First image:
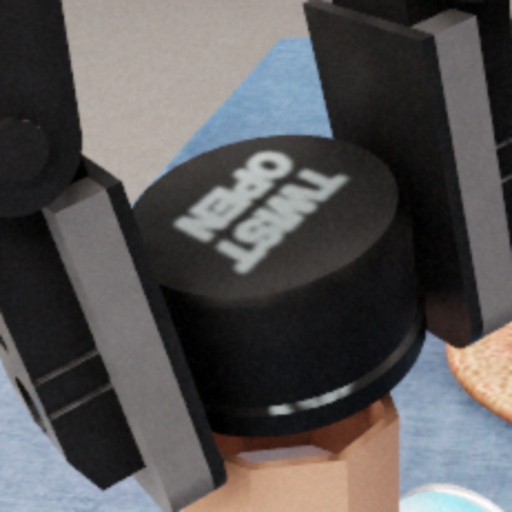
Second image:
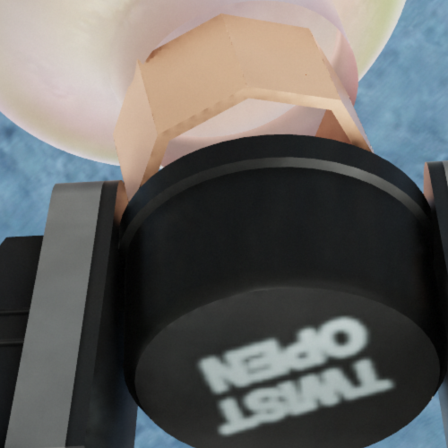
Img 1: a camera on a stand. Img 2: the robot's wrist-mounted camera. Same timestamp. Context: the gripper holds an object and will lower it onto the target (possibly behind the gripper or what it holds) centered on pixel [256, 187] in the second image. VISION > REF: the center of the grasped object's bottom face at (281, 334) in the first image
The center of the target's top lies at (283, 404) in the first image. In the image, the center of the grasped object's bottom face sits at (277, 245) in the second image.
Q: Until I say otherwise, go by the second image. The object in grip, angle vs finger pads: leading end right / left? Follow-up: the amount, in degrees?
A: 0°

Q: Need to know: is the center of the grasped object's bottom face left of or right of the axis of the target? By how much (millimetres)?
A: 0 mm

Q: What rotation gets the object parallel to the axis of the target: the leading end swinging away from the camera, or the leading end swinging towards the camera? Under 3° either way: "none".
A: away

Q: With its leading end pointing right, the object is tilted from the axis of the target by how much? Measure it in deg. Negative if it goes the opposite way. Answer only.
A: 12

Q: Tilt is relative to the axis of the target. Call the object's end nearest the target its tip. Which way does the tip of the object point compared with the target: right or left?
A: Right
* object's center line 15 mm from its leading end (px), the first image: (258, 226)
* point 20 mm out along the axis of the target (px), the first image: (275, 248)
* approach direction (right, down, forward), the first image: [0.05, 0.87, 0.50]
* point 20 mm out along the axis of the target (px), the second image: (300, 318)
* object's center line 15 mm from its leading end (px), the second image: (282, 364)
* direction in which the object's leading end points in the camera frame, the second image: [-0.06, -0.73, 0.68]
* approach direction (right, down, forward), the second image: [-0.26, -0.63, 0.73]
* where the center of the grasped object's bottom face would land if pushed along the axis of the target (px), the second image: (258, 187)
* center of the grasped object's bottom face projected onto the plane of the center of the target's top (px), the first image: (285, 404)
